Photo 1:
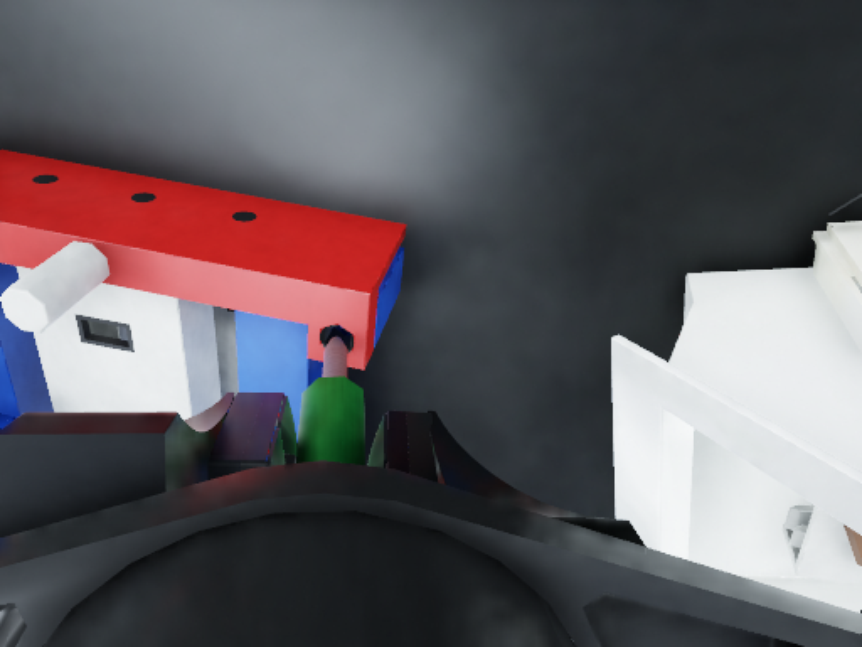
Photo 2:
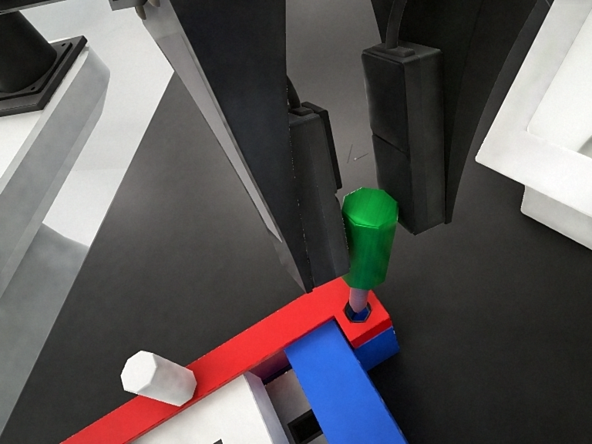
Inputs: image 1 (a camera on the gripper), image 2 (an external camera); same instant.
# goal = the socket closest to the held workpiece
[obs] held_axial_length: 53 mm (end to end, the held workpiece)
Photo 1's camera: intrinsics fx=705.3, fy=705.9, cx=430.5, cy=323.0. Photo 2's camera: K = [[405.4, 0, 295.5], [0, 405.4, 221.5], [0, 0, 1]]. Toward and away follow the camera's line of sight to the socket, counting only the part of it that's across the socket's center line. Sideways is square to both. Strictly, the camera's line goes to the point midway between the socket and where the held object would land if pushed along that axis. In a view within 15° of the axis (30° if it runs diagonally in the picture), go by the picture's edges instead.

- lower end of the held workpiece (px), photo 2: (357, 309)

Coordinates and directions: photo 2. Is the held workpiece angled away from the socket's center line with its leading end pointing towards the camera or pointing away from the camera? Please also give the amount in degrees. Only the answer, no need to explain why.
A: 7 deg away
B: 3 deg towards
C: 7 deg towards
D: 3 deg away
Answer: B

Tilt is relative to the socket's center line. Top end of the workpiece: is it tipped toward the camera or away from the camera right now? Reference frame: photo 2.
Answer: away
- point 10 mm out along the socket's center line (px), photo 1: (324, 362)
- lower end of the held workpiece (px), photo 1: (336, 340)
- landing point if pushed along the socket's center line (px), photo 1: (336, 340)
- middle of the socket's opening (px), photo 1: (336, 340)
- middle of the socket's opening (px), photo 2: (357, 309)
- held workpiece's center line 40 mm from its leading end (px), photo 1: (331, 445)
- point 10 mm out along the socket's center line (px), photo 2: (352, 299)
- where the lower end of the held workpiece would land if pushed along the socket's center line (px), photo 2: (357, 309)
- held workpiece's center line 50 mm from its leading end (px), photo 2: (369, 213)

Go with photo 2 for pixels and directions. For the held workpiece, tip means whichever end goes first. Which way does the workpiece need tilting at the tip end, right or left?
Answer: Right
